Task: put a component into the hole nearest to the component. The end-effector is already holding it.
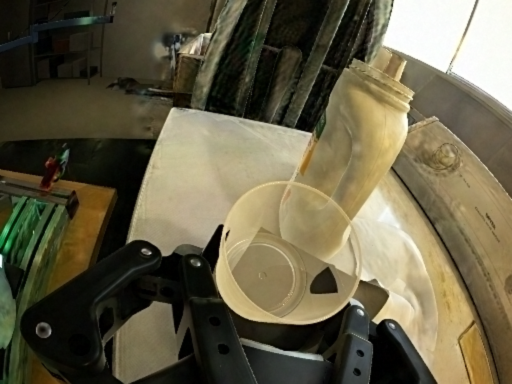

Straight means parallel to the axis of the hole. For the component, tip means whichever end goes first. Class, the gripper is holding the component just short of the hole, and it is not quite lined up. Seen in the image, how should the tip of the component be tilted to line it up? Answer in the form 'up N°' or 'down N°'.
down 13°

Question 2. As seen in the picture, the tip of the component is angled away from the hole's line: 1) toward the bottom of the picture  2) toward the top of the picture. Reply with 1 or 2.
2

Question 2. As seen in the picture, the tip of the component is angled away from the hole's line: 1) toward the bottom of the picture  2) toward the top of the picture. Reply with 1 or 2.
2

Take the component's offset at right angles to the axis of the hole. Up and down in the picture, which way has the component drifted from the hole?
Up

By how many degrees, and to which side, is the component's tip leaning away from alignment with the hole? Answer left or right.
2 degrees, right

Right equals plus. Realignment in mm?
23 mm
